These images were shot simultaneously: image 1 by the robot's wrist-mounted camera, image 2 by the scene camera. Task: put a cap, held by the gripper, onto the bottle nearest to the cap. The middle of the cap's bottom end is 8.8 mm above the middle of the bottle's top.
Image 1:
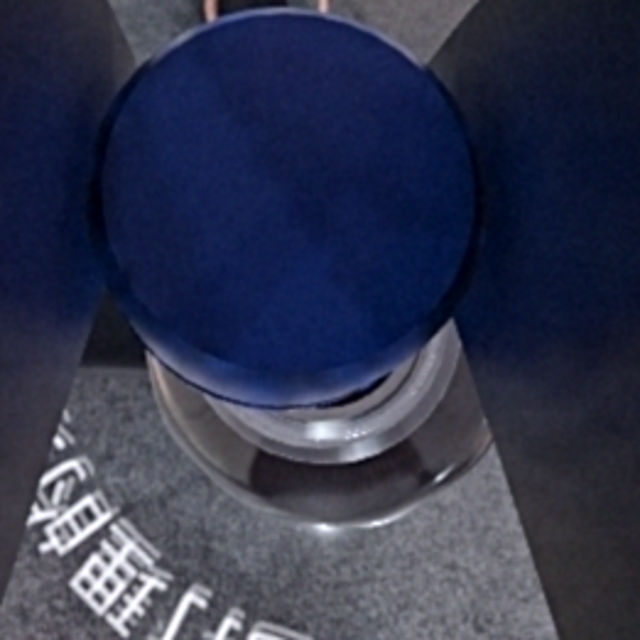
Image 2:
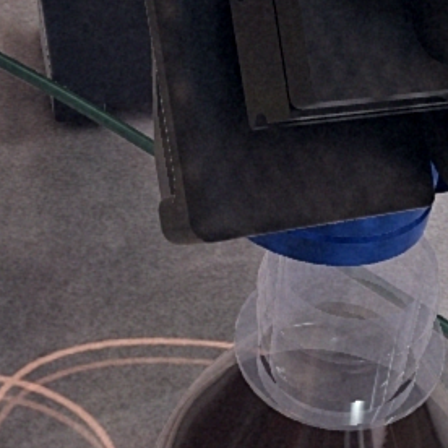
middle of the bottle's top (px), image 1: [314, 309]
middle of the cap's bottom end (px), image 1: [275, 237]
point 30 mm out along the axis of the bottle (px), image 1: [299, 287]
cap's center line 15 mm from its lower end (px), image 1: [284, 197]
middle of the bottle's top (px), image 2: [353, 262]
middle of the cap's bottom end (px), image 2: [320, 195]
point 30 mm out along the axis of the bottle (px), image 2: [382, 96]
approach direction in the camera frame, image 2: [-0.14, 0.69, 0.71]
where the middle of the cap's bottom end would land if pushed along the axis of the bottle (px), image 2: [315, 240]
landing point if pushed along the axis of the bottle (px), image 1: [281, 248]
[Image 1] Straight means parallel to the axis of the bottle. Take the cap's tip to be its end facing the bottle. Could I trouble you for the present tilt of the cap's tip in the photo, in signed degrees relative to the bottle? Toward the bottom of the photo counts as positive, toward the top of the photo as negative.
+5°
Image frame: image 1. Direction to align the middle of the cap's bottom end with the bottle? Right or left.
right
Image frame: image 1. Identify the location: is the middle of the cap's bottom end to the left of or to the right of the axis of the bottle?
left
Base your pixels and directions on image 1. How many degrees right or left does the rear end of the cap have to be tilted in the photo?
7° left.
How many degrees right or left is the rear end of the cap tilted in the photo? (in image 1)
7° right.
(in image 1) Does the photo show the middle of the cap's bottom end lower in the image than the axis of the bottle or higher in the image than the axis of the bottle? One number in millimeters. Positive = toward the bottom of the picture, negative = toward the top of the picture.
-6.2
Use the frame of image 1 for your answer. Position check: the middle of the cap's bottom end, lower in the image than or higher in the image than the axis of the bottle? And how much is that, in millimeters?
higher, 6.2 mm
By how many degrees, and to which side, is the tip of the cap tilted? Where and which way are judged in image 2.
3° to the left
